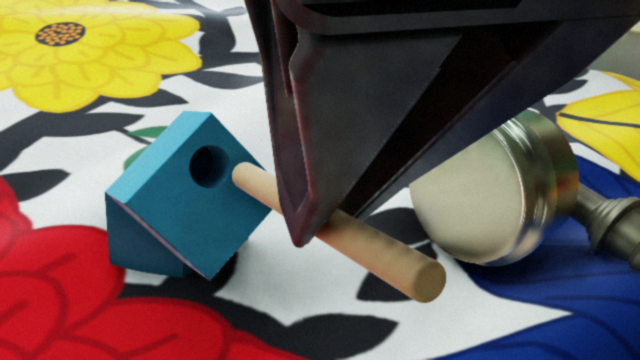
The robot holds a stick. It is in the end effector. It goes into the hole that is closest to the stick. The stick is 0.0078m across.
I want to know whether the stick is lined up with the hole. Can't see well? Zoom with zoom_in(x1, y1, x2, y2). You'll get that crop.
zoom_in(120, 120, 310, 310)
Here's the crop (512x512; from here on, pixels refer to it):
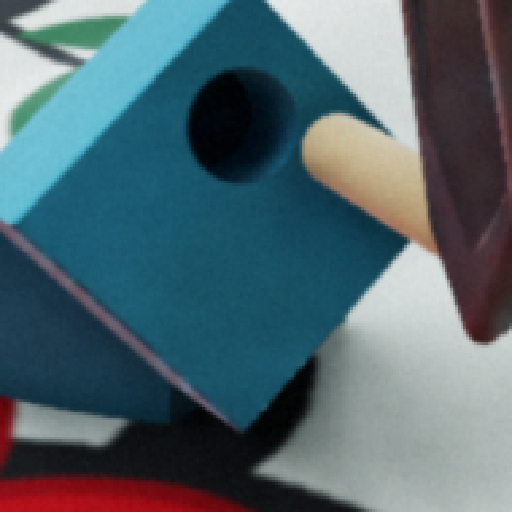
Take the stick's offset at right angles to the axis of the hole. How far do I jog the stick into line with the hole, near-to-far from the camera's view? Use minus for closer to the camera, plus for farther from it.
-9.8 mm
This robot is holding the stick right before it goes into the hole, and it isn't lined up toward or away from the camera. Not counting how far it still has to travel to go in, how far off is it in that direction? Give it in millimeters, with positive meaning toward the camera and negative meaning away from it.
-9.8 mm
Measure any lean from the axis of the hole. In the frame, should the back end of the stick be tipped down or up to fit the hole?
up
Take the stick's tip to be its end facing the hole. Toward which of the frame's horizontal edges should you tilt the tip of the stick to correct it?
Toward the bottom edge
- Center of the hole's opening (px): x=243, y=126
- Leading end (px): x=333, y=147
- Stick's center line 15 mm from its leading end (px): x=387, y=178
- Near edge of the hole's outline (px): x=188, y=111
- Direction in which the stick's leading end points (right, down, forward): [-0.46, -0.21, 0.86]
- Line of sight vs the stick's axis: 24°
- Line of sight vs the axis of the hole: 20°
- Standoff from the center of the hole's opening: 1.9 mm
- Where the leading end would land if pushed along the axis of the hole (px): x=327, y=145
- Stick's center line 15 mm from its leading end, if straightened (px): x=391, y=162
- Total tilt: 6°
